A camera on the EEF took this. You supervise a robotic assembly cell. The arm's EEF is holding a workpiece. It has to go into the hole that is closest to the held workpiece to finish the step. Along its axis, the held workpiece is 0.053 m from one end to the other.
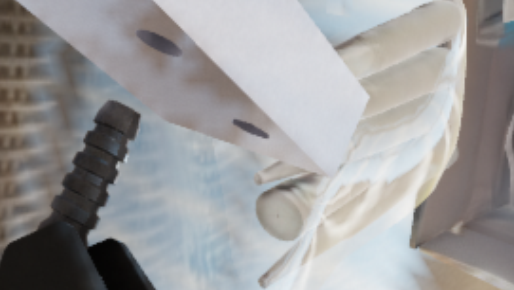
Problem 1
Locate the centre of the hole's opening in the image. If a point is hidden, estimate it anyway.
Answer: (158, 43)
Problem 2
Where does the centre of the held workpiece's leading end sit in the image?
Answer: (124, 106)
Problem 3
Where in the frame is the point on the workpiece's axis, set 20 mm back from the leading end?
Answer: (80, 200)
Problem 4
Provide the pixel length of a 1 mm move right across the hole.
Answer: 5.2
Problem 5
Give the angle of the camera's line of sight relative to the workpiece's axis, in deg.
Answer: 79 deg
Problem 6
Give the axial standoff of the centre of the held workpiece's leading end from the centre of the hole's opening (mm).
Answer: 14 mm
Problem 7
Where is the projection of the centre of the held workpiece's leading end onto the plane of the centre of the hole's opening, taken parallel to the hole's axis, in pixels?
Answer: (157, 45)
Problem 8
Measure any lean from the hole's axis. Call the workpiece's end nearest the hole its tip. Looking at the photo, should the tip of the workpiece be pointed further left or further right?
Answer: It should be pointed further right.
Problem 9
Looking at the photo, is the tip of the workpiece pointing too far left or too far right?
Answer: It's pointing too far left.
